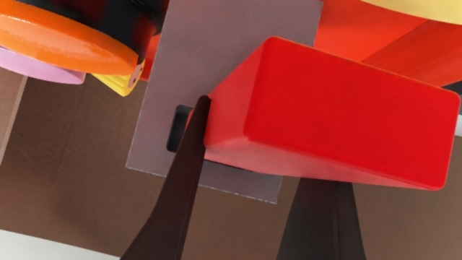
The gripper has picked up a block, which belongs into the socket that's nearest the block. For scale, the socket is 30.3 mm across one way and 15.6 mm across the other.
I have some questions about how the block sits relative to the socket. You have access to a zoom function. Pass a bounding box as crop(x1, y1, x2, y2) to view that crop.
crop(150, 10, 390, 250)
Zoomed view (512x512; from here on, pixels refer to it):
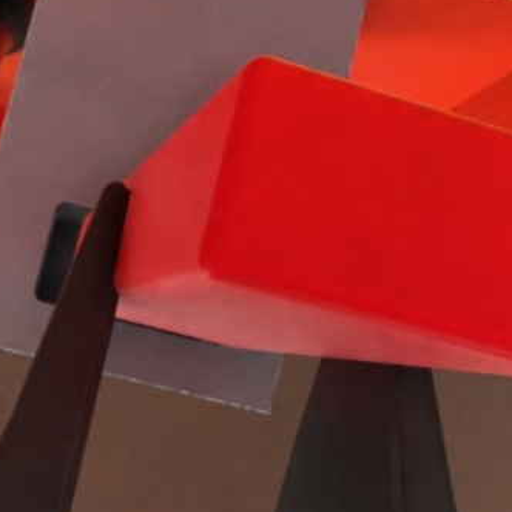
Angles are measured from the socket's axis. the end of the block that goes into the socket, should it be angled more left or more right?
right
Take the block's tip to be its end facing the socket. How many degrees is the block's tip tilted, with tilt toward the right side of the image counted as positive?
-4.2°
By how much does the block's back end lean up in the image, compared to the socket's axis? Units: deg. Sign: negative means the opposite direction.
0.1
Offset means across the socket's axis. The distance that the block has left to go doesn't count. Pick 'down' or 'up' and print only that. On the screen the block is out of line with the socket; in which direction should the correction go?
up
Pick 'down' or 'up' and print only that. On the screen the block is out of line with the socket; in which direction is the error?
down
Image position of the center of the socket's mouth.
[141, 273]
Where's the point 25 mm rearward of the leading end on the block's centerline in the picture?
[202, 274]
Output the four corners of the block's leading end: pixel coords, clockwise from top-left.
[84, 213], [263, 262], [243, 349], [61, 303]
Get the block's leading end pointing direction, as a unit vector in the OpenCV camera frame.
[-0.20, 0.07, 0.98]
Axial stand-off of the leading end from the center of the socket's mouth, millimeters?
Can't tell exactly when looking along the axis: about 0 to 5 mm. A side view would help.
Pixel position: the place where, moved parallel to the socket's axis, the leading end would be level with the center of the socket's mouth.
[163, 283]
